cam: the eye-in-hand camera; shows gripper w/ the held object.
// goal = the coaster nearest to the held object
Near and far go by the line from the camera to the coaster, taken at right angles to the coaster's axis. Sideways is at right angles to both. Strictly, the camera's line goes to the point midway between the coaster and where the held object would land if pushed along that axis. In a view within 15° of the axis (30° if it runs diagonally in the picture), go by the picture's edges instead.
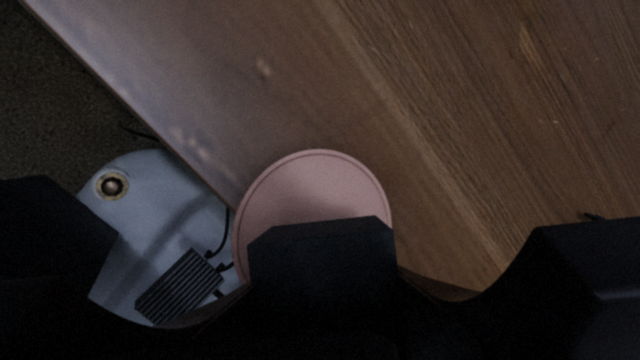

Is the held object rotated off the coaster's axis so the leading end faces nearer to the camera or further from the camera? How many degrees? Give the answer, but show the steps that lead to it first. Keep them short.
Leading end at [329, 271]
50 mm back along its center line: [327, 306]
If it were straight, that would be at [387, 309]
The difference has a component of 45.7 px nearer to the camera
At about 2.2 px/mm, that's 45.7 / 2.2 = 20.8 mm
Its rear end leans asin(20.8 / 50) = 25° that way, so its leading end points further from the camera
=> Further, 25°
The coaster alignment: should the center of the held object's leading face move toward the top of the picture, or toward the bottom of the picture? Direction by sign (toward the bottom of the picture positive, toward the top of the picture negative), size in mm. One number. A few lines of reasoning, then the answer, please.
Leading end at [329, 271], coaster at [318, 235]
Gap along the axis ≈ 16.0 mm
Pushed straight on, it lands at [316, 263]
Its miss has a component of 25.4 px toward the bottom of the picture
Scale that way ≈ 1.86 px/mm
Offset = 25.4 / 1.86 = 13.7 mm
=> -13.7
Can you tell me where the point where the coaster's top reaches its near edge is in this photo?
[249, 195]
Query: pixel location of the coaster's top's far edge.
[377, 269]
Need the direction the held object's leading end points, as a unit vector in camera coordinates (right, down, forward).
[0.04, 0.00, 1.00]
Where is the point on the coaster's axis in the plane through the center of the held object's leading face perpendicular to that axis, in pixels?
[332, 242]
